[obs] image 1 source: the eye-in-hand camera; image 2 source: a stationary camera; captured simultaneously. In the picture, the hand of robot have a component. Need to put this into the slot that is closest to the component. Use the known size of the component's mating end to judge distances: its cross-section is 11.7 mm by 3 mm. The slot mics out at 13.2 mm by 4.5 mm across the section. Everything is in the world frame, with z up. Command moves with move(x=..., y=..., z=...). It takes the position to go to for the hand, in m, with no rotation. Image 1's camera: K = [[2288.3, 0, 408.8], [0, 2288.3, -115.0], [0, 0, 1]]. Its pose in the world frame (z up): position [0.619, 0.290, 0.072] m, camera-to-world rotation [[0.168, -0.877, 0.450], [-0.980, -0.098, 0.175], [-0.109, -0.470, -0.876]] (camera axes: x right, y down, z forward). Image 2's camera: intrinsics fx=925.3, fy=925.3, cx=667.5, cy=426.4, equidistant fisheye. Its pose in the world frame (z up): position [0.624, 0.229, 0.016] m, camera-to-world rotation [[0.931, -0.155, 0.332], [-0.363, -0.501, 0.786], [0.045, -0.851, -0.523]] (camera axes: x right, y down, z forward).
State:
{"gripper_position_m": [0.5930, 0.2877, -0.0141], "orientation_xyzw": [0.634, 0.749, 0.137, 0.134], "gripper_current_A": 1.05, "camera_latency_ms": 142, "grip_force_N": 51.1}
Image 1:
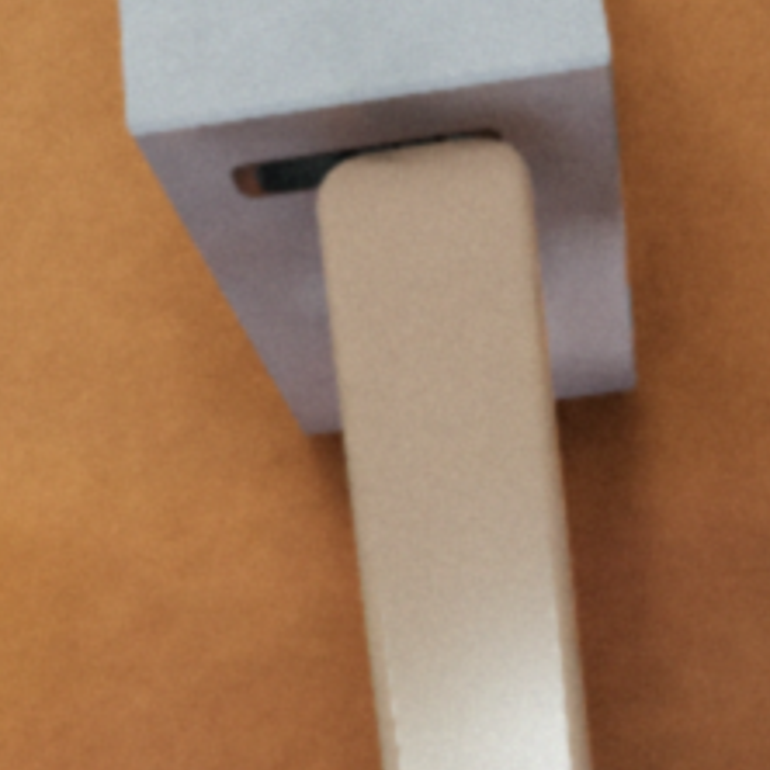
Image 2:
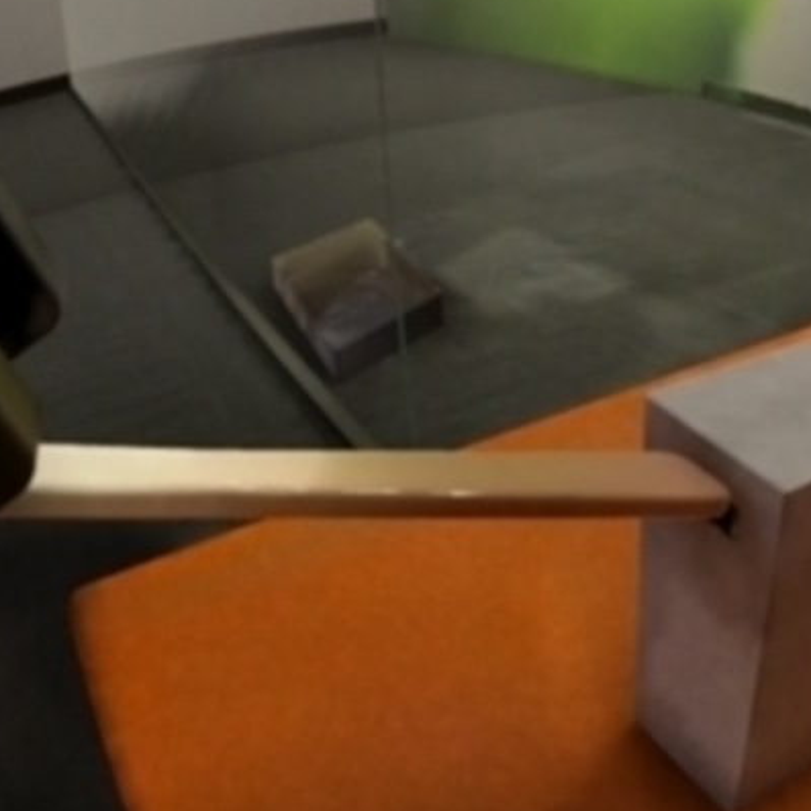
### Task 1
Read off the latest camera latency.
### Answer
142 ms

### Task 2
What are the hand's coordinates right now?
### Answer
[0.5930, 0.2877, -0.0141]
